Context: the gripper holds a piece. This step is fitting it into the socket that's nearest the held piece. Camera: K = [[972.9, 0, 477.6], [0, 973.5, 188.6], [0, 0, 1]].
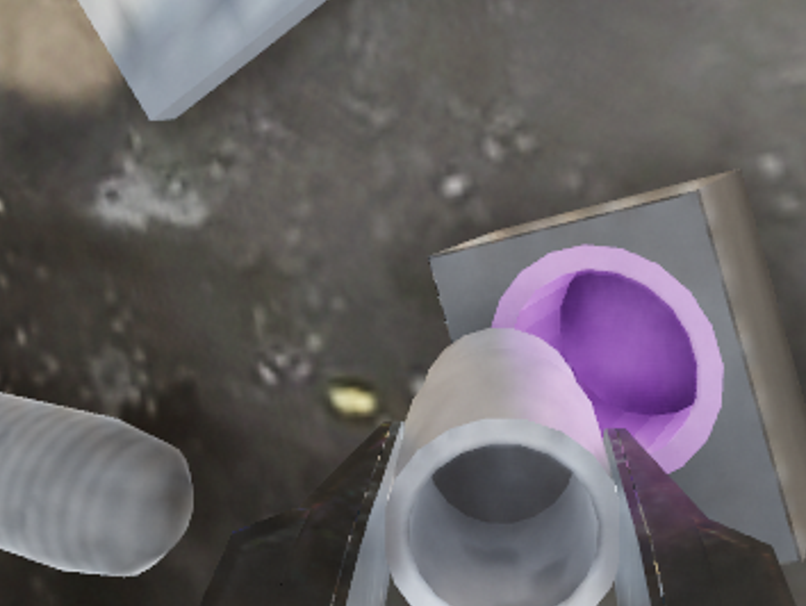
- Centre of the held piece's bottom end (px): (500,404)
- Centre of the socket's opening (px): (599,366)
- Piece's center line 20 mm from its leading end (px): (501,459)
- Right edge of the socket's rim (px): (698,380)
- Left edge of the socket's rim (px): (509,353)
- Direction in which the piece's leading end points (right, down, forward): [0.01, -0.14, 0.99]
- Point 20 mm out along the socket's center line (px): (552,406)
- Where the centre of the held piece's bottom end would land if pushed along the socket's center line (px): (533,379)
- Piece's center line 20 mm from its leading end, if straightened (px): (436,452)
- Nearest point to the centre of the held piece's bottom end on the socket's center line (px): (570,391)
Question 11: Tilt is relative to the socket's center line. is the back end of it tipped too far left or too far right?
right
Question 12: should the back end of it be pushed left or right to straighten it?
left
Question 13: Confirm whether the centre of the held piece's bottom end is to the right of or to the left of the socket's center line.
Left
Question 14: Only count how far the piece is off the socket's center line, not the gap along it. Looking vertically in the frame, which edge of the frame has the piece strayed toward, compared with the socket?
The bottom edge
